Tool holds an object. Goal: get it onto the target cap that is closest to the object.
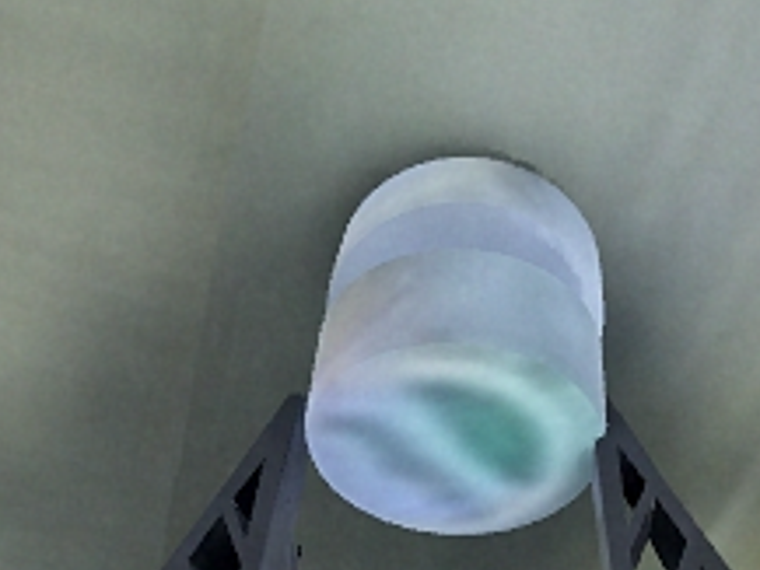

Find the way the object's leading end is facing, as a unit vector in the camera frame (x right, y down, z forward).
[0.06, -0.56, 0.83]
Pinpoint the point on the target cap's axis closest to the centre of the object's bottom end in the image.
(460, 356)
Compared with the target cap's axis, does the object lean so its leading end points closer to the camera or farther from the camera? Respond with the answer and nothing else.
Closer
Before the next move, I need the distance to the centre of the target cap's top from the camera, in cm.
13.5 cm
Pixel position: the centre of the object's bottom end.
(459, 354)
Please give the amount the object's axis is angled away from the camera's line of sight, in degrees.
45°
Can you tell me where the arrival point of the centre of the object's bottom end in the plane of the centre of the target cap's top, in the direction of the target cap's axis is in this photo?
(463, 324)
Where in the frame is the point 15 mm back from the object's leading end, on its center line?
(454, 452)
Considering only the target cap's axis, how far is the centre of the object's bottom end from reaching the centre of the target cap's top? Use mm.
6.5 mm
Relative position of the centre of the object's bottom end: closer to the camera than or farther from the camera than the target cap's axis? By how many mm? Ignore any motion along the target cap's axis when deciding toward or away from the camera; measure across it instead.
Closer, 0.3 mm
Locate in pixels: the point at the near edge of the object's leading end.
(472, 246)
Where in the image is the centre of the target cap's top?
(463, 326)
